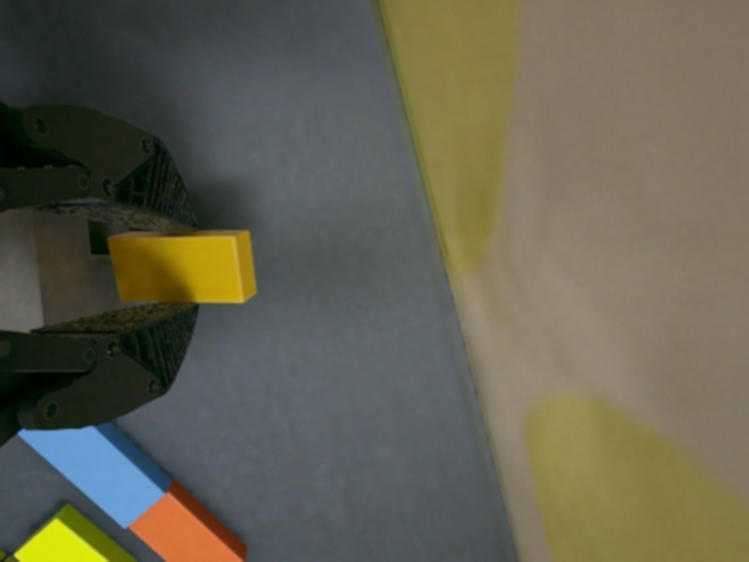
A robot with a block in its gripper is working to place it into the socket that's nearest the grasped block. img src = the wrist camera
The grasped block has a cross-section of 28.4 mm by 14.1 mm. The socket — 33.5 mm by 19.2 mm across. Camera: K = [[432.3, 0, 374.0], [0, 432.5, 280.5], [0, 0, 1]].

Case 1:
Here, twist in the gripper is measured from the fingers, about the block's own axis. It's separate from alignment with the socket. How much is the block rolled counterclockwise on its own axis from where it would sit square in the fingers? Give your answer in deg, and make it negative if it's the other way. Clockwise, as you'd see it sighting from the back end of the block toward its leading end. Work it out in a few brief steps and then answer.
Across its leading end, its midline runs from [117, 234] to [131, 296]
Square in the fingers, that would run from [123, 233] to [125, 298]
So it's rolled about 14° counterclockwise
Answer: 14
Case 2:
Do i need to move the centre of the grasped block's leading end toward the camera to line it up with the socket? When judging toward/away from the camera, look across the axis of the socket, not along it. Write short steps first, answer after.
Leading end at [124, 266], socket at [102, 217]
Gap along the axis ≈ 11.2 mm
Pushed straight in, it lands at [100, 266]
Its miss has a component of 6.9 px toward the camera
Scale that way ≈ 1.52 px/mm
Offset = 6.9 / 1.52 = 4.5 mm
Answer: no
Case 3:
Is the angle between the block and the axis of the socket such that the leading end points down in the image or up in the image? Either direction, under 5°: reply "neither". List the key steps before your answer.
Leading end at [124, 266]
50 mm back along its center line: [230, 266]
If it were straight, that would be at [236, 263]
The difference has a component of 1.8 px down in the image
At about 2.34 px/mm, that's 1.8 / 2.34 = 0.8 mm
Its back end leans asin(0.8 / 50) = 1° that way, so its leading end points up in the image
Answer: neither
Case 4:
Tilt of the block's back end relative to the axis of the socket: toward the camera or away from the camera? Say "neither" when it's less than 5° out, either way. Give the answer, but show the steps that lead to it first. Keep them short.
If it were straight, the block would be seen about 57° from end-on
It's seen about 50° from end-on
Its back end leans 57 - 50 = 7° toward the camera, so its leading end points away from the camera
Answer: toward
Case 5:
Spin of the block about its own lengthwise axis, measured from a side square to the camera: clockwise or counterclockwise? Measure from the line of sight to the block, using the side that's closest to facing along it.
counterclockwise
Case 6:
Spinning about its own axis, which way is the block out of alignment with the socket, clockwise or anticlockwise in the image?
It's out anticlockwise.
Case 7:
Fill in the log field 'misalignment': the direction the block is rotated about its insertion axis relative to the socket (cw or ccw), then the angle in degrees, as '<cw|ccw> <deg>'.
ccw 11
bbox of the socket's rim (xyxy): [83, 176, 119, 256]
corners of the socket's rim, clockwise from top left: [83, 176], [112, 182], [119, 254], [90, 256]
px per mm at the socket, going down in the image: 2.3
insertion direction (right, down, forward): [-1.00, 0.02, 0.05]
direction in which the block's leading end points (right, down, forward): [-0.99, -0.01, 0.17]
